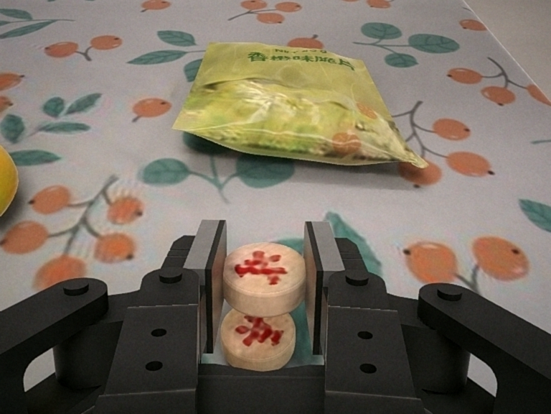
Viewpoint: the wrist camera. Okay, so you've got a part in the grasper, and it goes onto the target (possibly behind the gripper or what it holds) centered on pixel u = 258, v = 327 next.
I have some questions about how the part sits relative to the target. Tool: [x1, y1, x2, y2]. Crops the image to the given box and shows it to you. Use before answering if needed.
[160, 184, 390, 414]
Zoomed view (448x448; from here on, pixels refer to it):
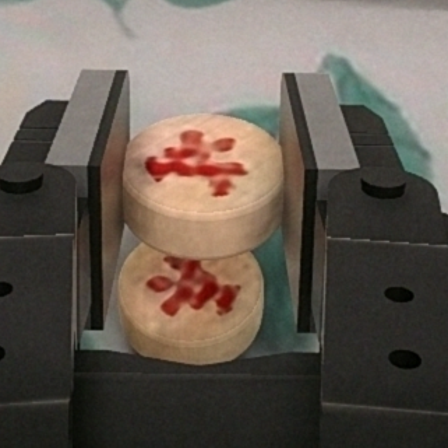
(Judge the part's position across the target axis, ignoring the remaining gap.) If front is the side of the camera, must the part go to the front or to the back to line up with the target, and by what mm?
To the back, 5.6 mm.
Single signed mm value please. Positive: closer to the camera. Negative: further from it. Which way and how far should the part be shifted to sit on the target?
-5.6
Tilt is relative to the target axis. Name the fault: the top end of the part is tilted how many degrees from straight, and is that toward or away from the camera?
9 degrees away from the camera
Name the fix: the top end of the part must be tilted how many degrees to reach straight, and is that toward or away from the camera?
9 degrees toward the camera
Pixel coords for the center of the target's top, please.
(190,279)
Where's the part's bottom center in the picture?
(203,208)
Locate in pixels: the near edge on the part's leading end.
(204,265)
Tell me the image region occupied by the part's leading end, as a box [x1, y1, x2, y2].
[120, 159, 285, 265]
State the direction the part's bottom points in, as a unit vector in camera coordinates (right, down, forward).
[-0.02, 0.86, 0.51]
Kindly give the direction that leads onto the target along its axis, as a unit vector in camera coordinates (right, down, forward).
[-0.01, 0.77, 0.64]
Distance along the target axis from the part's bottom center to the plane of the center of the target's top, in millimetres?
23.8 mm
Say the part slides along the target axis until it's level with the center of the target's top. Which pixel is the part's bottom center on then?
(203,306)
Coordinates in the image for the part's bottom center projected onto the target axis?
(190,181)
